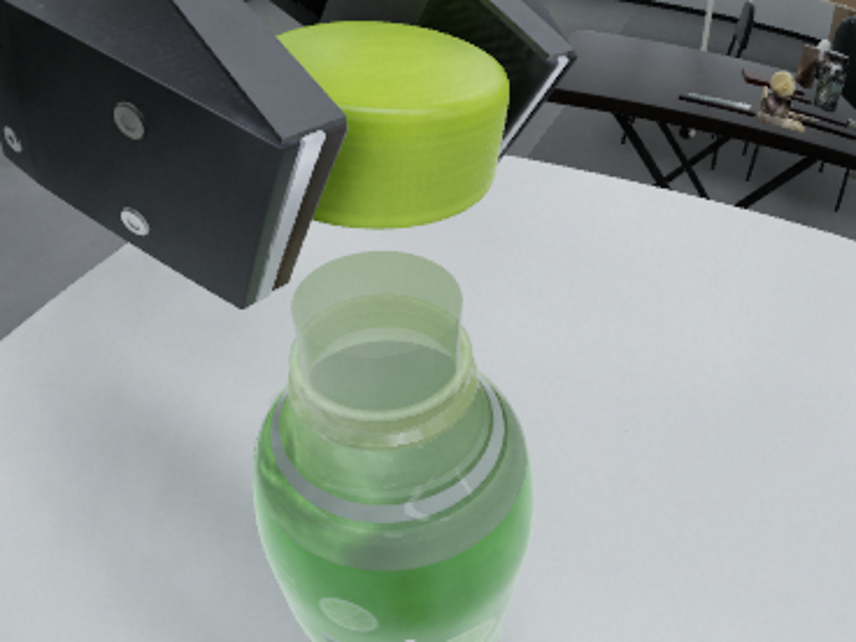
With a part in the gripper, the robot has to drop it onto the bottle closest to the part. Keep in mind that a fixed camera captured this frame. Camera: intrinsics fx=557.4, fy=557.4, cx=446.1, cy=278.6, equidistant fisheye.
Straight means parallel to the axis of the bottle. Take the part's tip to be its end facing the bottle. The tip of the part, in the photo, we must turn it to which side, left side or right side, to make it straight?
right

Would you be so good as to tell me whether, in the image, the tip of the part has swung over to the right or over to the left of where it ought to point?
It has swung 6° over to the left.

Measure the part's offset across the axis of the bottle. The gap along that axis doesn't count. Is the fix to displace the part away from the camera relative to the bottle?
Yes

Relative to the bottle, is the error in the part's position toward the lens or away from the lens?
Toward the lens

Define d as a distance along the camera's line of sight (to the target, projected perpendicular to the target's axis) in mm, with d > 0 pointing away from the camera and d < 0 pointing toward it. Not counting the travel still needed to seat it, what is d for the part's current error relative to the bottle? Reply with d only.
-3.9

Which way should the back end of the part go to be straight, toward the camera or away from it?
Away from the camera, by 7°.
